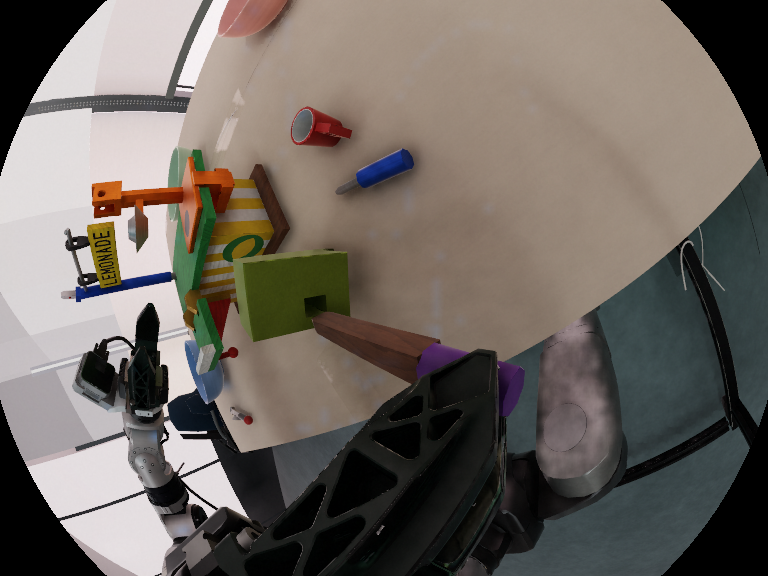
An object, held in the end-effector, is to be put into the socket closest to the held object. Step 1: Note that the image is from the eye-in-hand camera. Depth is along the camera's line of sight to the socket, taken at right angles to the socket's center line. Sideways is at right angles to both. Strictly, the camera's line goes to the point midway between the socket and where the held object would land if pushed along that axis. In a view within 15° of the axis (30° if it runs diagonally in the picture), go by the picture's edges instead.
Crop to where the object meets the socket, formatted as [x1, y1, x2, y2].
[290, 280, 390, 380]
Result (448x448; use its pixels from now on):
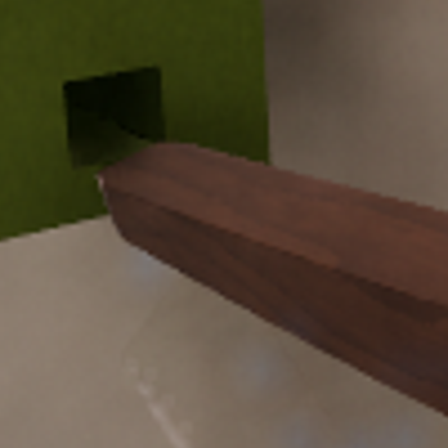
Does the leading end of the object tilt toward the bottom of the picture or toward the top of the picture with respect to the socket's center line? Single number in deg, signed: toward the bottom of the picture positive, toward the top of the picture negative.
3
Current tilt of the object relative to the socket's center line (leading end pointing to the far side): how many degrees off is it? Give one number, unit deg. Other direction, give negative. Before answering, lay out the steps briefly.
If it were straight, the object would be seen about 30° from end-on
It's seen about 31° from end-on
Its tail end leans 31 - 30 = 1° to the far side, so its leading end points to the near side
=> -1
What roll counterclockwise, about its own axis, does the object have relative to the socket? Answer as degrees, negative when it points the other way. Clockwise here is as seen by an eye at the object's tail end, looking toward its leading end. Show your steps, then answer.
Across its leading end, its midline runs from (126, 156) to (142, 207)
Matched to the socket, that would run from (131, 154) to (137, 208)
So it's rolled about 12° counterclockwise
=> 12
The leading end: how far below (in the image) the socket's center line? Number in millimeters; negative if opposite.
5.9
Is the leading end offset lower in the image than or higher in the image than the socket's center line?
Lower
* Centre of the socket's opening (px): (115, 116)
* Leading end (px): (134, 181)
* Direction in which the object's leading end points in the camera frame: [-0.66, -0.11, 0.74]
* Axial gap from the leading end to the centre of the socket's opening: 10.1 mm
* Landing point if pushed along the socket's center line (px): (99, 161)
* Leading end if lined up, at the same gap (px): (152, 134)
